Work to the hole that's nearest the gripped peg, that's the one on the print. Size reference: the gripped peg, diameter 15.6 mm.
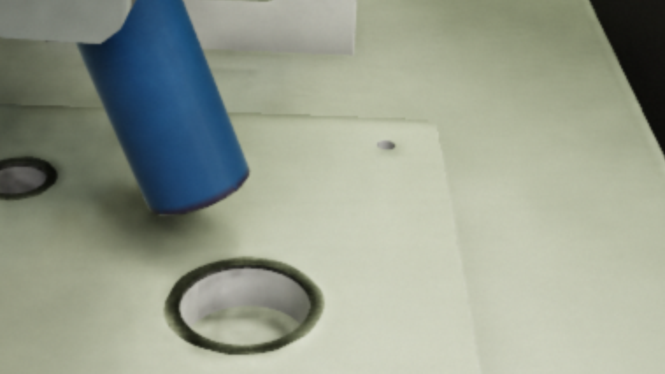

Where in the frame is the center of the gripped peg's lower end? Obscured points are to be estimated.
(200, 190)
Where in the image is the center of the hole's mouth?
(245, 302)
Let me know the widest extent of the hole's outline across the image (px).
131
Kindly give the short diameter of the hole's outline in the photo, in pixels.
80
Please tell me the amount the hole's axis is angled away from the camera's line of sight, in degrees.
51
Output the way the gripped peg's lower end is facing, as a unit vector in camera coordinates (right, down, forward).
[0.26, 0.87, 0.42]
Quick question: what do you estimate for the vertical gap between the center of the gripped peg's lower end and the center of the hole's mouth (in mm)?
11.0
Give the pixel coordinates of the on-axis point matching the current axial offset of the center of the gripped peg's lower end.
(245, 241)
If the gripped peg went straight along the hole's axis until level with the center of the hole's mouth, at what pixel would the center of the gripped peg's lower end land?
(202, 250)
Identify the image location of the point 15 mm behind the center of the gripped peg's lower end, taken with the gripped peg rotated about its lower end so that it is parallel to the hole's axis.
(198, 101)
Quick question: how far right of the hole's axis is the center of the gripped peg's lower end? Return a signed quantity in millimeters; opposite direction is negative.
-6.2
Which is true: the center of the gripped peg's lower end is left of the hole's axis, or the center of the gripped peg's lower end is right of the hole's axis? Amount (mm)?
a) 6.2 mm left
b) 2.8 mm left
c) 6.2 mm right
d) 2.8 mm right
a
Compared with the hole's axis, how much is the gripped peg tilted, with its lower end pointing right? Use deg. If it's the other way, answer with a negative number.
20
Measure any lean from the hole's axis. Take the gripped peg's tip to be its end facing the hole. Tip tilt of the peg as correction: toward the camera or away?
As correction, the tip should be tilted 11° away from the camera.
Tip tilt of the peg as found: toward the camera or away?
As found, the tip is tilted 11° toward the camera.
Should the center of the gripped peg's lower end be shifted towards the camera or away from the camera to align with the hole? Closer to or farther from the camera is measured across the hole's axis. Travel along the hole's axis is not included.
Towards
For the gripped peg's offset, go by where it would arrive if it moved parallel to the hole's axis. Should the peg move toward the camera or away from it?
toward
